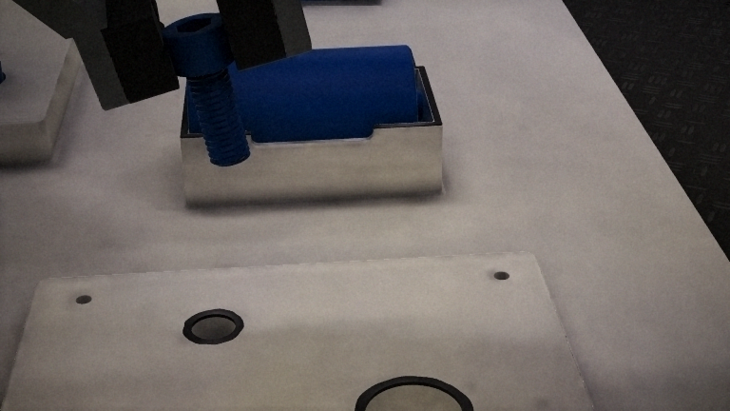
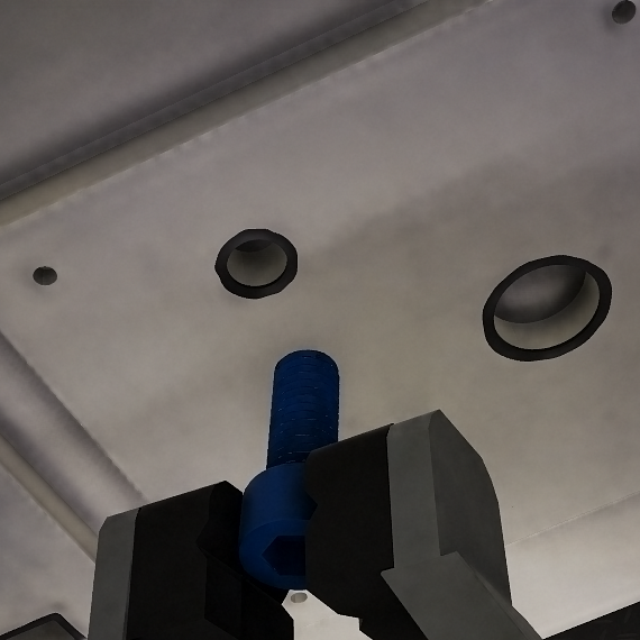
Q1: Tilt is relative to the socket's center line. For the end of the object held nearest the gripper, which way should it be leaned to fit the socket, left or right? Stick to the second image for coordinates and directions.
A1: right
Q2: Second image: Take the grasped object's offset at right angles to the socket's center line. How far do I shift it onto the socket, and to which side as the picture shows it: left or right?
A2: 3.8 mm to the left
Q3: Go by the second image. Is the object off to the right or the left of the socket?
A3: It's off to the right.
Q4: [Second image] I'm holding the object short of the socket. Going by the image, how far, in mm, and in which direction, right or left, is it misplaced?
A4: 3.8 mm, right
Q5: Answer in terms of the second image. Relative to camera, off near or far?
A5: Near
